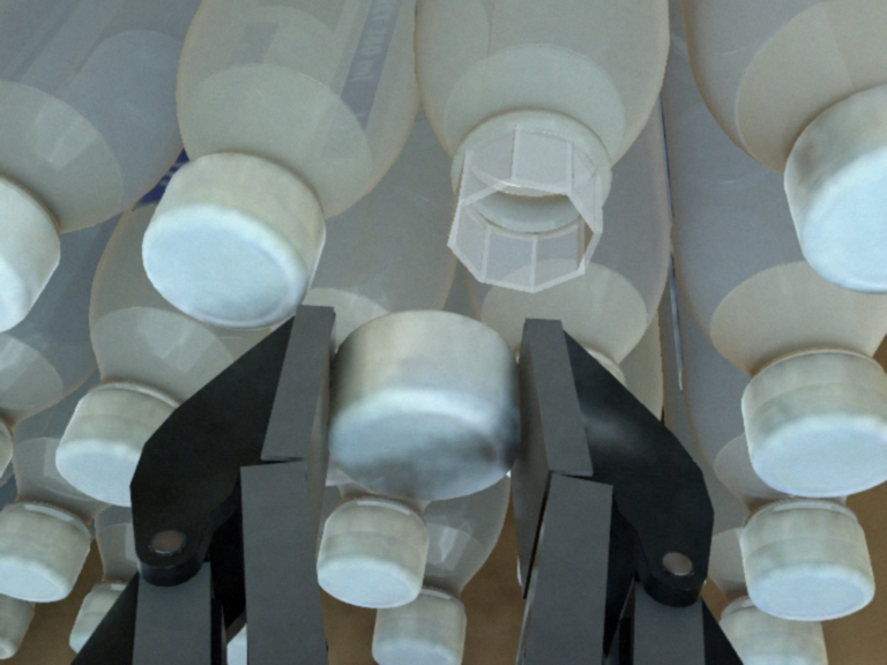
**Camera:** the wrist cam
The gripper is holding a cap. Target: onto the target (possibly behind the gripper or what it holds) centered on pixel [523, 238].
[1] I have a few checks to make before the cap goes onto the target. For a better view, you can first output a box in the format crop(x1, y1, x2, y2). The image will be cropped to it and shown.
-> crop(210, 110, 660, 560)
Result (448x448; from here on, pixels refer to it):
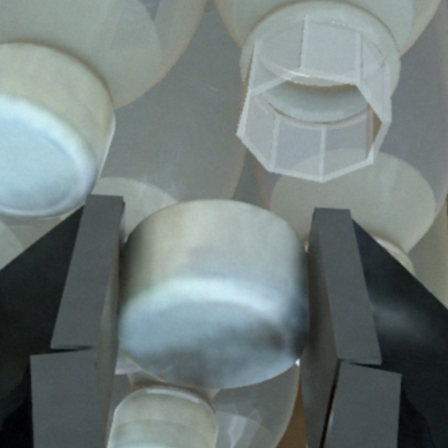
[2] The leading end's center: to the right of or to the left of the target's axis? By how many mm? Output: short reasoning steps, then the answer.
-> Leading end at [215, 258], target at [312, 128]
Gap along the axis ≈ 17.7 mm
Pushed straight on, it lands at [226, 186]
Its miss has a component of 78.3 px to the left
Scale that way ≈ 5.5 px/mm
Offset = 78.3 / 5.5 = 14.2 mm
Answer: 14.2 mm left
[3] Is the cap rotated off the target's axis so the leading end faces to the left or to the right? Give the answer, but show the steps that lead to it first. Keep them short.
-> Leading end at [215, 258]
10 mm back along its center line: [213, 305]
If it were straight, that would be at [207, 304]
The difference has a component of 5.7 px to the right
At about 5.93 px/mm, that's 5.7 / 5.93 = 1.0 mm
Its back end leans asin(1.0 / 10) = 6° that way, so its leading end points to the left
Answer: Left
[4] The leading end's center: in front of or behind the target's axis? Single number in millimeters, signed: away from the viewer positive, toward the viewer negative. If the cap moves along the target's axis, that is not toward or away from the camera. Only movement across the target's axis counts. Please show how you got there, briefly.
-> Leading end at [215, 258], target at [312, 128]
Gap along the axis ≈ 17.7 mm
Pushed straight on, it lands at [226, 186]
Its miss has a component of 67.5 px away from the viewer
Scale that way ≈ 3.93 px/mm
Offset = 67.5 / 3.93 = 17.2 mm
Answer: 17.2
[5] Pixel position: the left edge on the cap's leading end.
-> [122, 254]
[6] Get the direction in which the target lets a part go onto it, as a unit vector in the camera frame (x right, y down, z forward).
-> [0.11, -0.75, 0.66]
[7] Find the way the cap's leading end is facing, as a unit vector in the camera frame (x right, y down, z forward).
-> [0.01, -0.76, 0.65]
